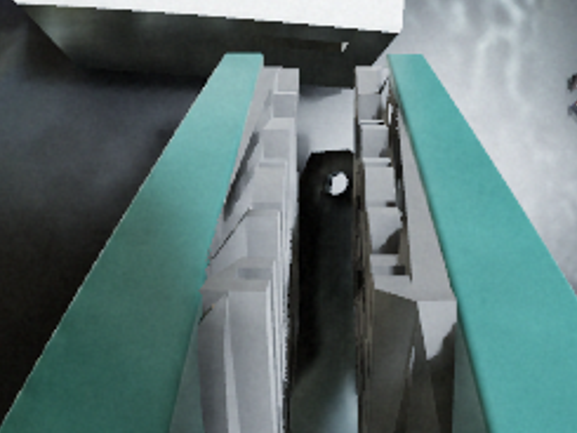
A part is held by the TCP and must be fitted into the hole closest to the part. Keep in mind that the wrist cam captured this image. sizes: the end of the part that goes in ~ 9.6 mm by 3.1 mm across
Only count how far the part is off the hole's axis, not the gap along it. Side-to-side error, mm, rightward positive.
6 mm
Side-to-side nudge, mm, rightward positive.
-6 mm
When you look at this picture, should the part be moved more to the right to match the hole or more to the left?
left
